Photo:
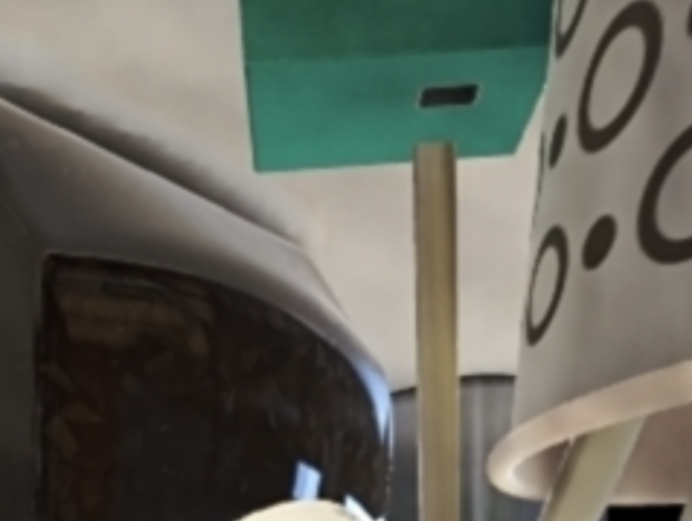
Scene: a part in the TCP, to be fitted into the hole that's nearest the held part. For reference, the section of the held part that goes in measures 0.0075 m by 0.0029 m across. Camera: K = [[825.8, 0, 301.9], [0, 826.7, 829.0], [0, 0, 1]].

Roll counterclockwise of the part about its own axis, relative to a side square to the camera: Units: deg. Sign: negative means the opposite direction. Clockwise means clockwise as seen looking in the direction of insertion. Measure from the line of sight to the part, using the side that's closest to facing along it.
-12.0

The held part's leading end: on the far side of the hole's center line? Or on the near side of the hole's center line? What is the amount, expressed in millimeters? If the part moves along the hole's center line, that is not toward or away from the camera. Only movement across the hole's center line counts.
Near side, 3 mm

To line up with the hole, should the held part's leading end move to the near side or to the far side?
Far side

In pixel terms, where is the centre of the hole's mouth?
[448, 96]

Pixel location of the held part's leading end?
[434, 146]

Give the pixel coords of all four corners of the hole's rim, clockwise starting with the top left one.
[422, 88], [480, 84], [473, 103], [418, 107]

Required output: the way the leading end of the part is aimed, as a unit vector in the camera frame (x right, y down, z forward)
[-0.06, -0.97, -0.22]

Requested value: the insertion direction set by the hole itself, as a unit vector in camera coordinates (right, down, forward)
[-0.06, -0.97, -0.22]

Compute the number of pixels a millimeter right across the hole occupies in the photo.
5.9

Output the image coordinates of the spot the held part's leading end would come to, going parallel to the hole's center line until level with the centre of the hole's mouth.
[432, 87]
